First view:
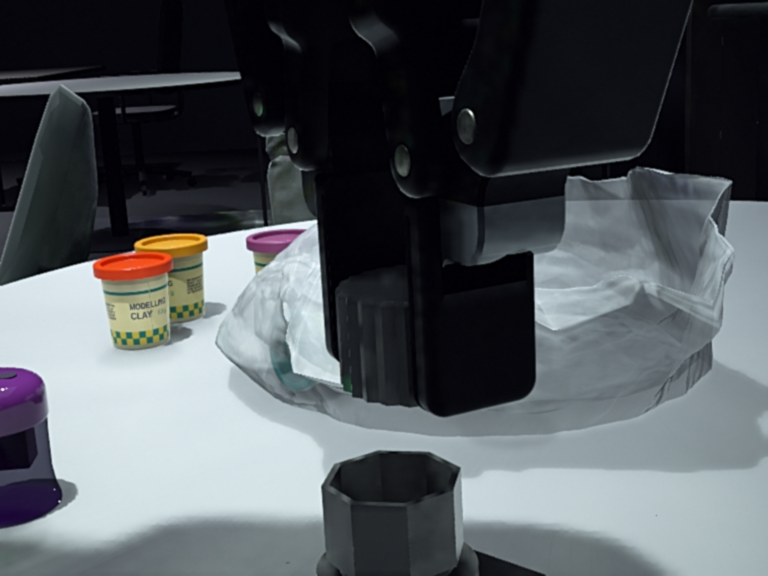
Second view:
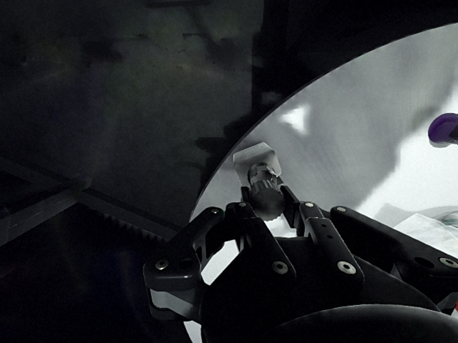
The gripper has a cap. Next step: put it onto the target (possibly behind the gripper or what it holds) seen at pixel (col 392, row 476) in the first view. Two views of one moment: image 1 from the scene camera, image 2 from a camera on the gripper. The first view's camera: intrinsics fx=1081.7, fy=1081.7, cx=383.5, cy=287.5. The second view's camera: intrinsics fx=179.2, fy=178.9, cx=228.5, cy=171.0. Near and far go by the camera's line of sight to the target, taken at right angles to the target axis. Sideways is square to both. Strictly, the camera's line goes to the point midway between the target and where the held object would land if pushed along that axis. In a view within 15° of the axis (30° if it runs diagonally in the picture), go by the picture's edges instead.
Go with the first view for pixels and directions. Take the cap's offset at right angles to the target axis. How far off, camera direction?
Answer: 1 mm too close to the camera.
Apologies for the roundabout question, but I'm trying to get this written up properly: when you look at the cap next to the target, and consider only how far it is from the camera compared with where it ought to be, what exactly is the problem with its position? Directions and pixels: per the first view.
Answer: It's too close to the camera
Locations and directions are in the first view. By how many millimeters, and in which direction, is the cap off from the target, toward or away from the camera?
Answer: 1 mm toward the camera
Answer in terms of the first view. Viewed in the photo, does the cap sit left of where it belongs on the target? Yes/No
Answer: No
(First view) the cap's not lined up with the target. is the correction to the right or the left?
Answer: to the left
